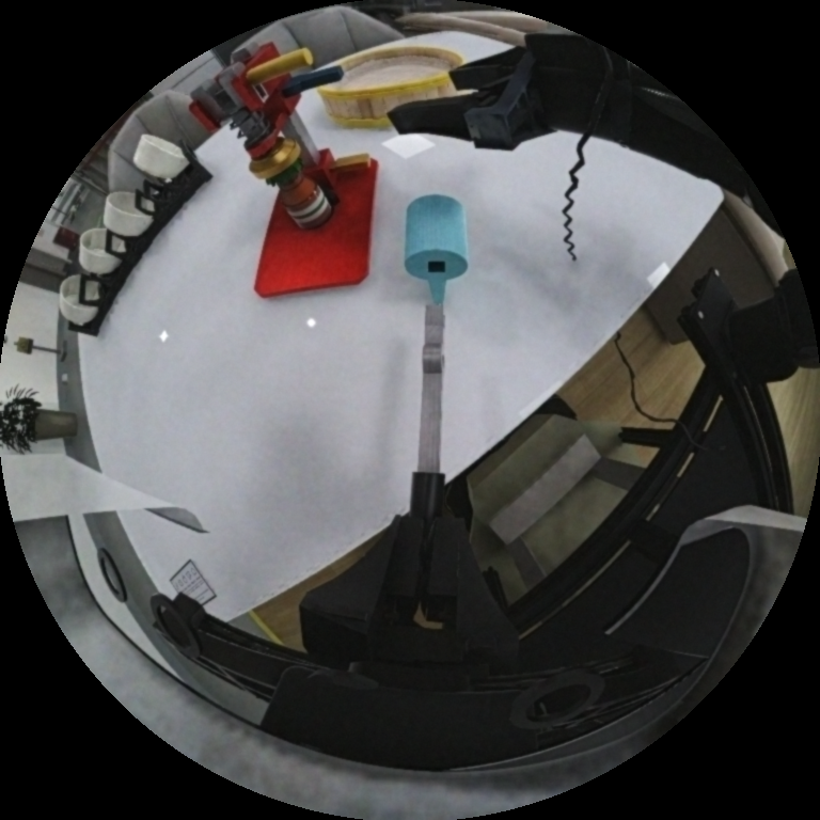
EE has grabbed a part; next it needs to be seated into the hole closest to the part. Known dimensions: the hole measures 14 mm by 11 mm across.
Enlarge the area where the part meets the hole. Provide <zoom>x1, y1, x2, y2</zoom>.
<zoom>390, 230, 560, 400</zoom>
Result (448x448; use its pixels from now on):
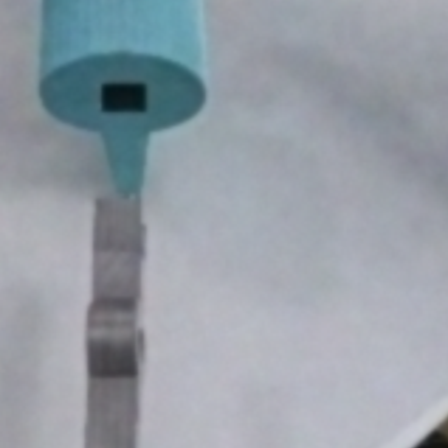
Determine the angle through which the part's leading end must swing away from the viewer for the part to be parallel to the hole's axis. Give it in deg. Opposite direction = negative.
-13
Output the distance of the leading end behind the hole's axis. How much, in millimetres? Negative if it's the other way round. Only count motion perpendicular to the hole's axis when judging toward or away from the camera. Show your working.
Leading end at [121, 213], hole at [122, 98]
Gap along the axis ≈ 31.0 mm
Pushed straight in, it lands at [121, 96]
Its miss has a component of 1.2 px toward the viewer
Scale that way ≈ 2.01 px/mm
Offset = 1.2 / 2.01 = 0.6 mm
Final answer: -0.6
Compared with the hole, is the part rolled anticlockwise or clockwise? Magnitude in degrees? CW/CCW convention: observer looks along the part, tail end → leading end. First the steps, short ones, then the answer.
Across its leading end, its midline runs from [99, 214] to [143, 212]
Matched to the hole, that would run from [99, 212] to [143, 213]
So it's rolled about 6° anticlockwise
Final answer: 6 deg anticlockwise
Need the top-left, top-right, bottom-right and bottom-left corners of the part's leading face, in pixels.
[95, 198], [140, 196], [146, 227], [103, 229]
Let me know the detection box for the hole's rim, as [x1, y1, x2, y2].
[97, 83, 146, 111]
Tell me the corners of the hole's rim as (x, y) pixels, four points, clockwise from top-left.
[97, 83], [145, 83], [146, 111], [101, 111]
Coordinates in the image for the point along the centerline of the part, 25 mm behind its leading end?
[118, 310]
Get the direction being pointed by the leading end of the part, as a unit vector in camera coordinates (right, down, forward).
[0.06, -0.97, 0.23]
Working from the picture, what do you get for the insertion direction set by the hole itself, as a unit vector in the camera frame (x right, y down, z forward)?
[0.03, -1.00, 0.02]
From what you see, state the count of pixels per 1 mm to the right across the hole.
4.2
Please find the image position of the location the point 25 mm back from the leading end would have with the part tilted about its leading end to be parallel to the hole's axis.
[120, 318]
